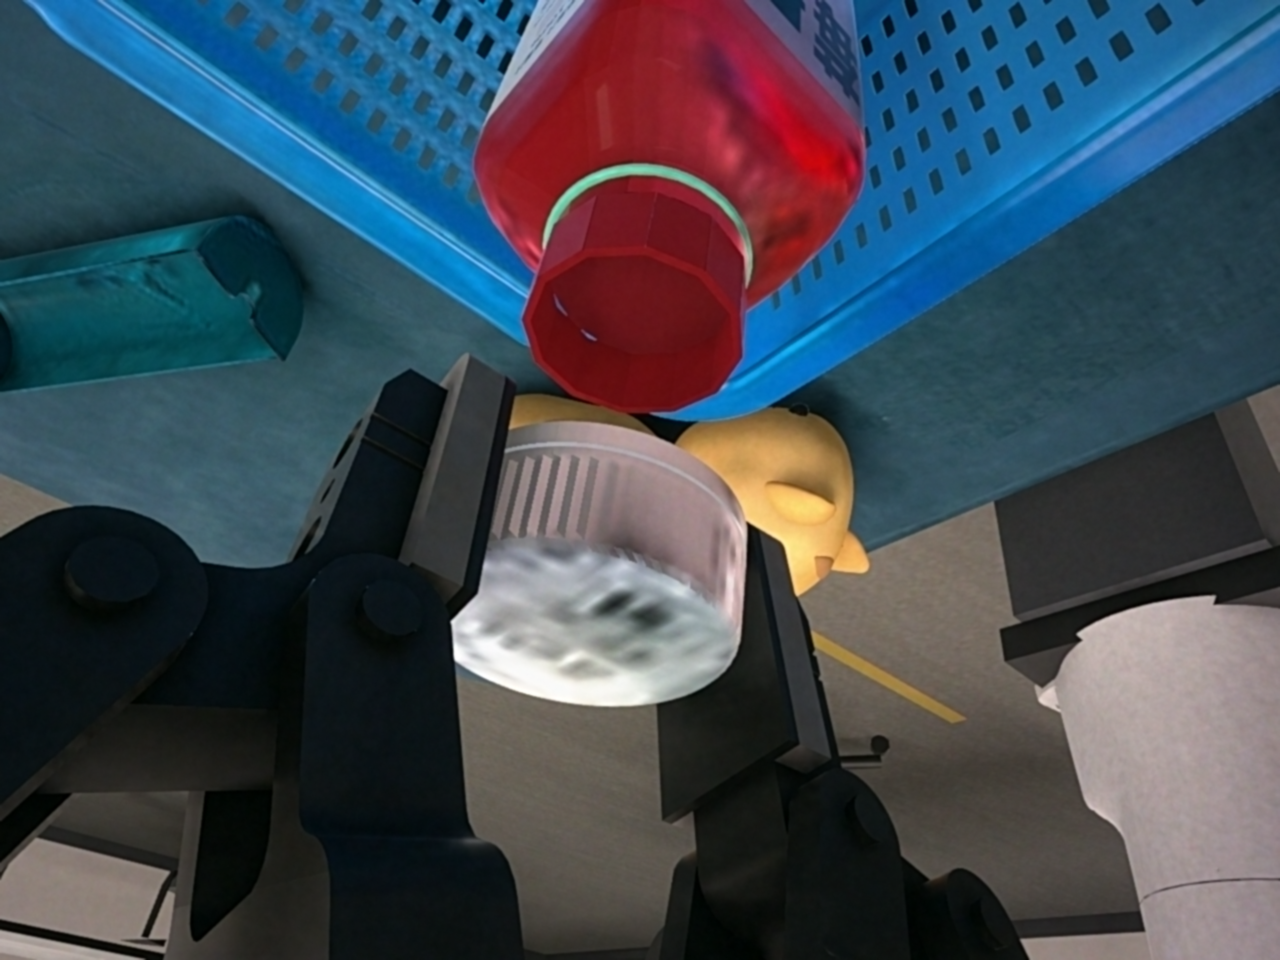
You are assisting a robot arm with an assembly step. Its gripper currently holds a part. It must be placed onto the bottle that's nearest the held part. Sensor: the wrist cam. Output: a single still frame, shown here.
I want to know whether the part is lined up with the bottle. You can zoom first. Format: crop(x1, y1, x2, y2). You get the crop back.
crop(300, 100, 960, 760)
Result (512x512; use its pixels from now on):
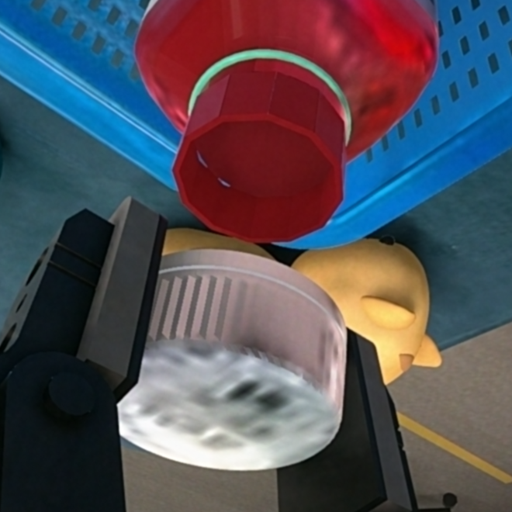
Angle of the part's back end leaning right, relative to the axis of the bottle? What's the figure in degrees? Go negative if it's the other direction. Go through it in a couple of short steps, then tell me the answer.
Leading end at [228, 330]
10 mm back along its center line: [219, 380]
If it were straight, that would be at [218, 381]
The difference has a component of 0.6 px right
At about 6.23 px/mm, that's 0.6 / 6.23 = 0.1 mm
Its back end leans asin(0.1 / 10) = 1° that way, so its leading end points left
So: +1
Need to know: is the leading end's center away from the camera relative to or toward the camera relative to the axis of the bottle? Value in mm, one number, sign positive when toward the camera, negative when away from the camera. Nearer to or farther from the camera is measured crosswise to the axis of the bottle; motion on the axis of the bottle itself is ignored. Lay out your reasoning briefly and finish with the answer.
Leading end at [228, 330], bottle at [257, 184]
Gap along the axis ≈ 33.1 mm
Pushed straight on, it lands at [253, 196]
Its miss has a component of 12.3 px away from the camera
Scale that way ≈ 3.68 px/mm
Offset = 12.3 / 3.68 = 3.3 mm
So: -3.3
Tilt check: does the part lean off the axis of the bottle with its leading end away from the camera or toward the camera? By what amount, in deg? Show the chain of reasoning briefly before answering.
If it were straight, the part would be seen about 56° from end-on
It's seen about 54° from end-on
Its back end leans 56 - 54 = 2° toward the camera, so its leading end points away from the camera
So: away, 2 deg
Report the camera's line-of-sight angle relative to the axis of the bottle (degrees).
43 deg
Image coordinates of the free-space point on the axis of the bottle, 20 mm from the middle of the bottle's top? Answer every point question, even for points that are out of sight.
[243, 261]
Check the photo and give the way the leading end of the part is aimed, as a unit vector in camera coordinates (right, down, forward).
[0.11, -0.77, 0.63]
